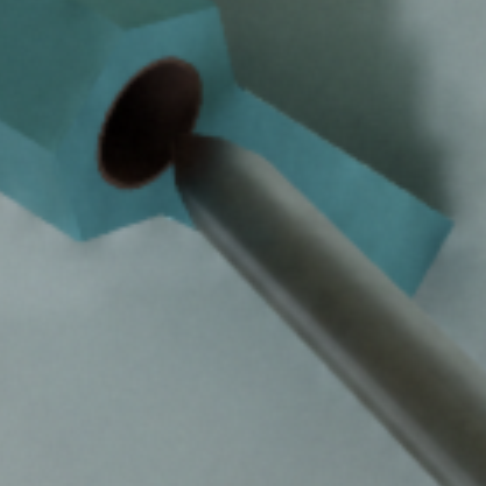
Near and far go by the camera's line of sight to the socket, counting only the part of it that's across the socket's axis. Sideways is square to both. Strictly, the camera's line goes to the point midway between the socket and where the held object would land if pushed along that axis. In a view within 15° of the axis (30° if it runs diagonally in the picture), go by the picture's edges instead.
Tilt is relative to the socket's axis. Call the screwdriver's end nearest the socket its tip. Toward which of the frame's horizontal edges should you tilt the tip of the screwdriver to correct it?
Toward the bottom edge
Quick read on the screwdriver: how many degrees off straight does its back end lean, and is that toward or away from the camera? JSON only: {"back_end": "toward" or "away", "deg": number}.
{"back_end": "toward", "deg": 20}
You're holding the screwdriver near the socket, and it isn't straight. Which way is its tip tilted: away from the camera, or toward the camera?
away
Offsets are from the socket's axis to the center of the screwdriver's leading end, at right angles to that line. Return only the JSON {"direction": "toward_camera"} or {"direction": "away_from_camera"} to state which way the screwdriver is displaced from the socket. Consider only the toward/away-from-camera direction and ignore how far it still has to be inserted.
{"direction": "away_from_camera"}
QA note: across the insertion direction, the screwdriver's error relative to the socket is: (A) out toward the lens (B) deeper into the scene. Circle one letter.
B
